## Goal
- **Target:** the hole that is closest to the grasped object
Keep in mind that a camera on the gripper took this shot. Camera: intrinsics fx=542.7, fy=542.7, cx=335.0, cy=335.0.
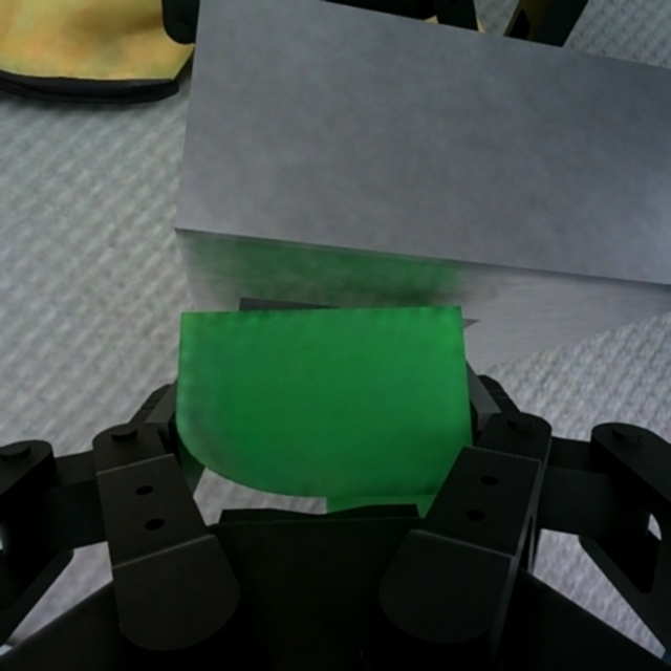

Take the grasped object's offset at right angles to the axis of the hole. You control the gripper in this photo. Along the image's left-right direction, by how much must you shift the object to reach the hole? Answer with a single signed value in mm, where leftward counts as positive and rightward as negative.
-4.3 mm
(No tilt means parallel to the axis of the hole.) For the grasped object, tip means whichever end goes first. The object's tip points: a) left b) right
a
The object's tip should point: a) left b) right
b
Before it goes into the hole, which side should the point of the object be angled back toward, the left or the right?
It should be angled back toward the right.
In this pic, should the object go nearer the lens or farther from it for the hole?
Farther
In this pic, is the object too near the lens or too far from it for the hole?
Too near
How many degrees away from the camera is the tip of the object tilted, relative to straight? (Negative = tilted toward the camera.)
3°
